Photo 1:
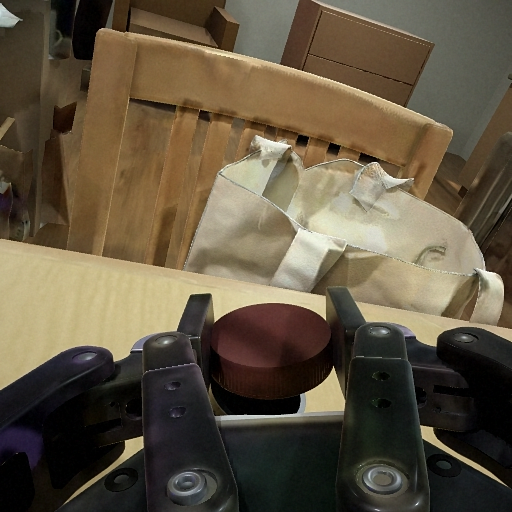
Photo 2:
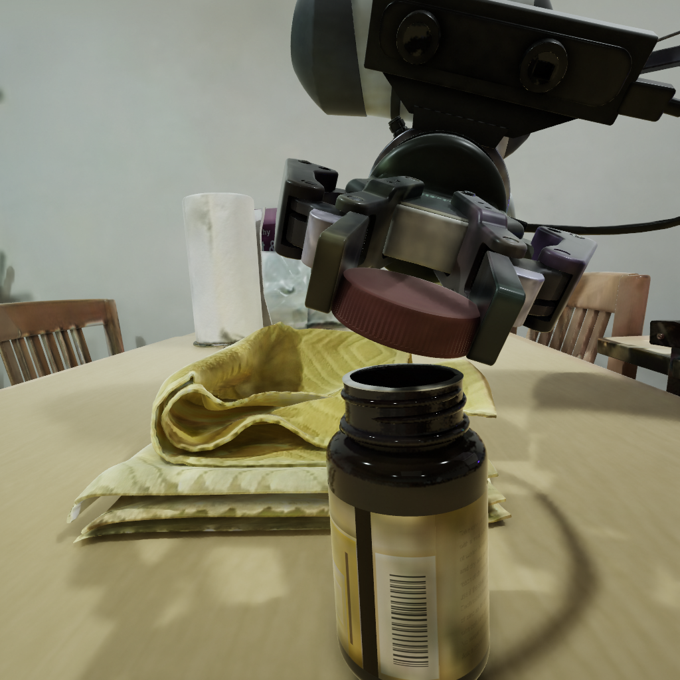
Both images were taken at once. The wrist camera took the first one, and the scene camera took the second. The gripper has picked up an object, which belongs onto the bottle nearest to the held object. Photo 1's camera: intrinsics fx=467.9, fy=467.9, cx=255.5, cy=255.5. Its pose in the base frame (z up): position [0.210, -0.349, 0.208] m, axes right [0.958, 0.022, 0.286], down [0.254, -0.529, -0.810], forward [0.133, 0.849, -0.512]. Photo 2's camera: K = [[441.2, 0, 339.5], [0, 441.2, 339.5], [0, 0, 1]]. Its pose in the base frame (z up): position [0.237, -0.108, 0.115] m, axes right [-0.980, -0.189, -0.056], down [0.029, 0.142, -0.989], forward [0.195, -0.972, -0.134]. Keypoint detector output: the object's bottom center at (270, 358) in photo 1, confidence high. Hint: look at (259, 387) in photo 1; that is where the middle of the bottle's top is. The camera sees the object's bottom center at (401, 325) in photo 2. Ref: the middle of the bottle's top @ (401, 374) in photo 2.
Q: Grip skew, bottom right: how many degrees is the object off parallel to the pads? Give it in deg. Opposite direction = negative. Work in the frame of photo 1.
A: 0
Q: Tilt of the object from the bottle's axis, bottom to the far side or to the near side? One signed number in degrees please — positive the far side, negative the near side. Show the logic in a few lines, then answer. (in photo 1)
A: Bottom at (270, 358)
10 mm back along its center line: (269, 332)
If it were straight, that would be at (280, 337)
The difference has a component of 1.4 px to the far side
At about 1.96 px/mm, that's 1.4 / 1.96 = 0.7 mm
Its upper end leans asin(0.7 / 10) = 4° that way, so its bottom points to the near side
Final answer: -4
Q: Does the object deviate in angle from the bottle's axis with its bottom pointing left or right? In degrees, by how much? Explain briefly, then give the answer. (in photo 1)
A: Bottom at (270, 358)
10 mm back along its center line: (269, 332)
If it were straight, that would be at (280, 337)
The difference has a component of 11.5 px left
At about 3.1 px/mm, that's 11.5 / 3.1 = 3.7 mm
Its upper end leans asin(3.7 / 10) = 22° that way, so its bottom points right
Final answer: 22 degrees right
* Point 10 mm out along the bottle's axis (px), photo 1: (267, 368)
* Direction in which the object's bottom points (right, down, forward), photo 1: [0.05, 0.93, 0.37]
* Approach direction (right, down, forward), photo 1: [-0.29, 0.81, 0.51]
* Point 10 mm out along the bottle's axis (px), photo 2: (400, 340)
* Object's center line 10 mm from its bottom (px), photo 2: (411, 292)
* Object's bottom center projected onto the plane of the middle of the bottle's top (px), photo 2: (402, 374)
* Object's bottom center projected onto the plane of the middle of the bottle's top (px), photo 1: (258, 387)
